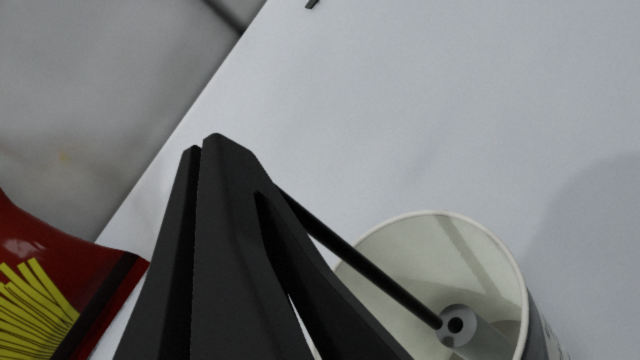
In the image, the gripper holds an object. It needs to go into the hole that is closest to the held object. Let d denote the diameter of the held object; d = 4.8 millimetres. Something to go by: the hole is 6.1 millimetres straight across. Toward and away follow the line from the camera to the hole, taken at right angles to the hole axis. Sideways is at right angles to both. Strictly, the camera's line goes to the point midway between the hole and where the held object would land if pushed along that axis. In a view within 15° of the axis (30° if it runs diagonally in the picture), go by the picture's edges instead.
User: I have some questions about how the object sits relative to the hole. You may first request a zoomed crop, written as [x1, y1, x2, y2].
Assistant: [380, 260, 480, 360]
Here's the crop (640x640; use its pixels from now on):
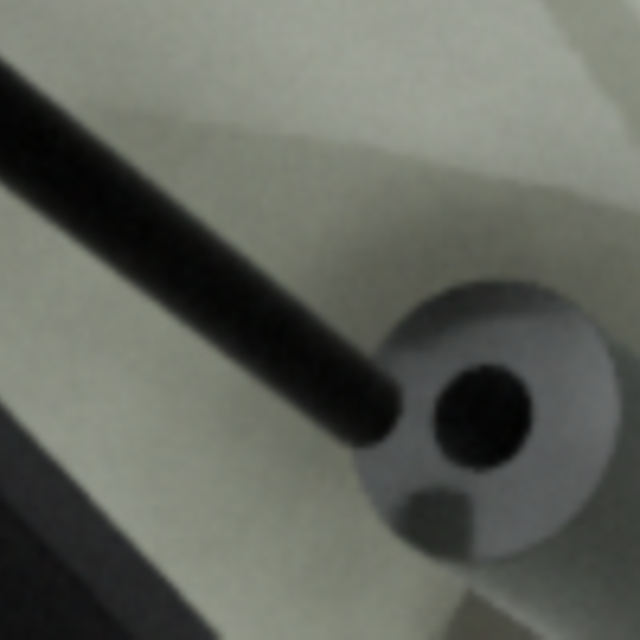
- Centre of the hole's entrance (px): (482,417)
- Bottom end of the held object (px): (361,405)
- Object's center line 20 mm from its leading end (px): (202,280)
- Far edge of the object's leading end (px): (329,381)
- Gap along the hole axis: 11 mm
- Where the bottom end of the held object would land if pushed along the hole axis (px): (448,467)

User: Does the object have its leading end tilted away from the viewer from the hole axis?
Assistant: Yes

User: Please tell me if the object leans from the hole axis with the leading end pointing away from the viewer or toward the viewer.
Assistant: Away

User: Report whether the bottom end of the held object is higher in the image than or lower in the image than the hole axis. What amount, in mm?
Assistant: 3 mm lower
